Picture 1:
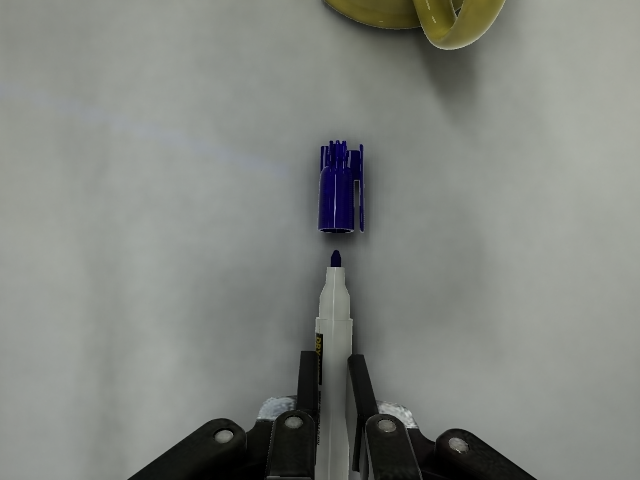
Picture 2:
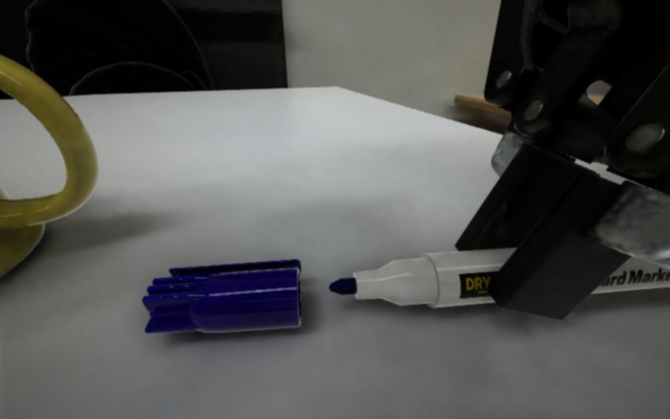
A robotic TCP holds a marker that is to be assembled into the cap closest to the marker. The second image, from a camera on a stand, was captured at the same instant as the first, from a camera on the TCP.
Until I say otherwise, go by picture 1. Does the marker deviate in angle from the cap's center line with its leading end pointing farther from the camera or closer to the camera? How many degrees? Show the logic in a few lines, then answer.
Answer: If it were straight, the marker would be seen about 85° from end-on
It's seen about 84° from end-on
Its rear end leans 85 - 84 = 1° closer to the camera, so its leading end points farther from the camera
Answer: 1 degree farther
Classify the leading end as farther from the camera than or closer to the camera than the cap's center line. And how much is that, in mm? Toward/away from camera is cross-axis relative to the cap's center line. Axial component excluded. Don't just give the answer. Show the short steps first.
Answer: Picture 1: leading end at [336, 249], cap at [335, 230]
Picture 2: leading end at [328, 287], cap at [299, 296]
Let g be the gap along the axis, d the offset away from picture 1's camera, and s the offset to the right in picture 1
s ≈ 0.5 mm
In picture 1 it looks 7.9 mm out along the axis: 0.99 g + 0.13 d = 7.9
In picture 2 it looks -1.7 mm across the axis (down is positive): 0.63 d - 0.78 s = -1.7
Solving: g = 8.3 mm, d = -2.1 mm
Answer: 2.1 mm closer
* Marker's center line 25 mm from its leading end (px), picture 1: [334, 309]
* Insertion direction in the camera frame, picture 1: [0.03, -0.99, 0.11]
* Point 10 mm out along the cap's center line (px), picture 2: [334, 293]
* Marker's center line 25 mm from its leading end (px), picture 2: [415, 280]
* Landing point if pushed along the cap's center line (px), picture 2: [298, 289]
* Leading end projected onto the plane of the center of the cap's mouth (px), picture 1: [336, 230]
